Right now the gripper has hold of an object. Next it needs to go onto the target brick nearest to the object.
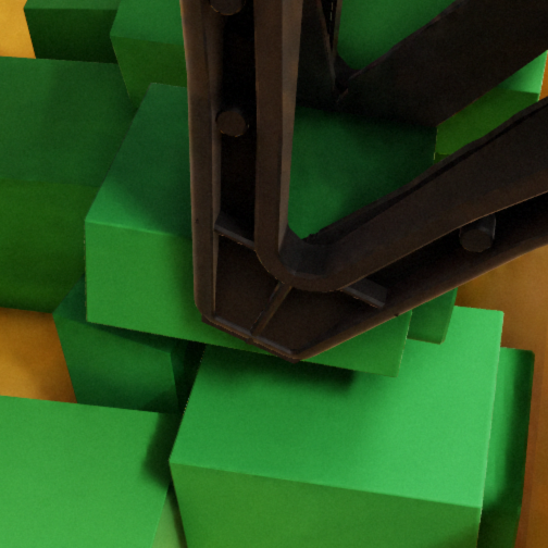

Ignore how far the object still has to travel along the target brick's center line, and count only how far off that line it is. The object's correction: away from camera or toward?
Toward the camera.

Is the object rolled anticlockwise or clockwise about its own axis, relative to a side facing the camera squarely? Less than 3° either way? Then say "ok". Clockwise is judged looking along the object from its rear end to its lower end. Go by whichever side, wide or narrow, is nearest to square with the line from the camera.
Clockwise

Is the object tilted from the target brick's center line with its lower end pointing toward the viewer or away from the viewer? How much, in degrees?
6.0° toward

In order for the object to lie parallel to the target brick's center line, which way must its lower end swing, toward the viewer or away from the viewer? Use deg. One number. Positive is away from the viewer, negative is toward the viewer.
+6.0

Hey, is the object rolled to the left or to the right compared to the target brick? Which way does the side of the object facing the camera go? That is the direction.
Right

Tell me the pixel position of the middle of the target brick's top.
[342, 382]

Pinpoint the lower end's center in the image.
[261, 270]

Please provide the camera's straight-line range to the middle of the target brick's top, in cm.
15.1 cm

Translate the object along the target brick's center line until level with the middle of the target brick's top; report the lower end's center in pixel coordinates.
[265, 318]
